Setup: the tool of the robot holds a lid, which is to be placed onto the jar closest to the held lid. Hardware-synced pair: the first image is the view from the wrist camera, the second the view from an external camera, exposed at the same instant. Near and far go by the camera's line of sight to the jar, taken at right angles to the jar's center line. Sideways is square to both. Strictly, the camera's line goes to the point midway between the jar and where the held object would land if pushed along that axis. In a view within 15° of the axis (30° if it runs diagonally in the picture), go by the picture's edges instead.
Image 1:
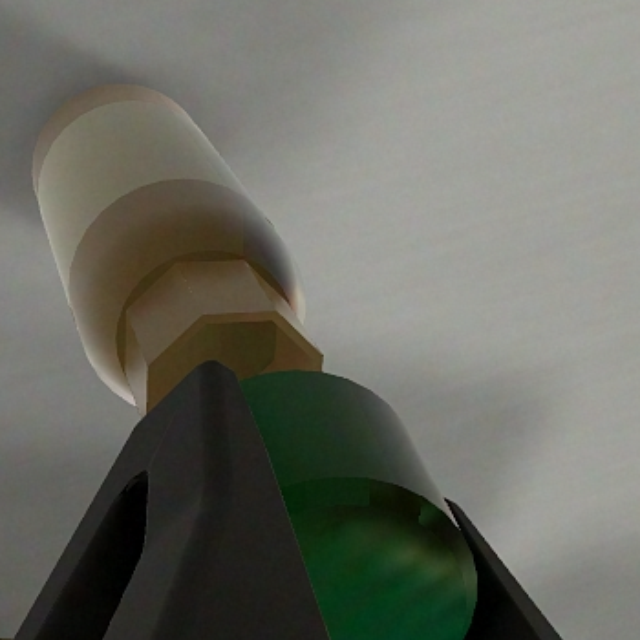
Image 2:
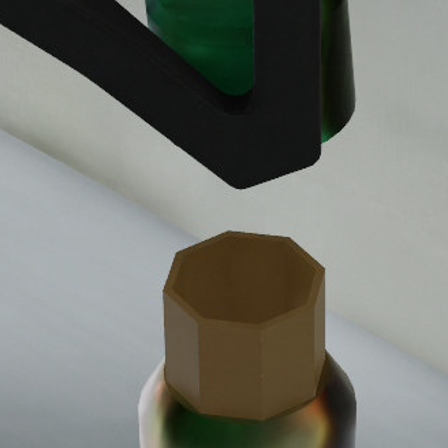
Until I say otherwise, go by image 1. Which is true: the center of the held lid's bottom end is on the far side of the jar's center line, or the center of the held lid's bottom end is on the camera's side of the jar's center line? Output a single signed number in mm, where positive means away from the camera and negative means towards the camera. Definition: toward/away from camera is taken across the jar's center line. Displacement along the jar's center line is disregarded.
-4.5
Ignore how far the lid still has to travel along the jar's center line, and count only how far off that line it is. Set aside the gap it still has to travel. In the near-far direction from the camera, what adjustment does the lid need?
Move it farther from the camera.
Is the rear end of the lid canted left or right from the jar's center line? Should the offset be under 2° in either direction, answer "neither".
left
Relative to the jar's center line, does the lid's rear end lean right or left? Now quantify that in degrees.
left, 4.7°
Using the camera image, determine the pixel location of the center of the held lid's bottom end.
(287, 491)
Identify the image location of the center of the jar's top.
(235, 395)
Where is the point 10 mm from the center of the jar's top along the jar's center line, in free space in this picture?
(252, 431)
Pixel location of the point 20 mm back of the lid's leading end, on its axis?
(323, 602)
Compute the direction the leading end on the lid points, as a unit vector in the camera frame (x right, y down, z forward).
[-0.19, -0.45, 0.87]
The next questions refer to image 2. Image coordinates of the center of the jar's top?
(243, 278)
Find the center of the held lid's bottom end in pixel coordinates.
(257, 108)
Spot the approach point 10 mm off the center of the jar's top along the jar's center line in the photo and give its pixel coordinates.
(242, 229)
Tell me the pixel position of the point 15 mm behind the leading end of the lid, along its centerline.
(249, 25)
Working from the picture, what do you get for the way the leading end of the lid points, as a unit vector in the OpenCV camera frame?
[0.08, 0.83, 0.55]
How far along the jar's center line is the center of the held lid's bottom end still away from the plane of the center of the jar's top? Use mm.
31.2 mm
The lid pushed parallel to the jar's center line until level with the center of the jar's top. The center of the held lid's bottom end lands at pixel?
(261, 265)
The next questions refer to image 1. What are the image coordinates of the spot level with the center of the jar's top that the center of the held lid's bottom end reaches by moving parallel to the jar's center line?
(227, 368)
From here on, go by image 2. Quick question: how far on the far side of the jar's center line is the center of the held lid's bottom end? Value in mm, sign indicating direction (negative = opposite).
3.4
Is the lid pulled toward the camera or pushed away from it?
pushed
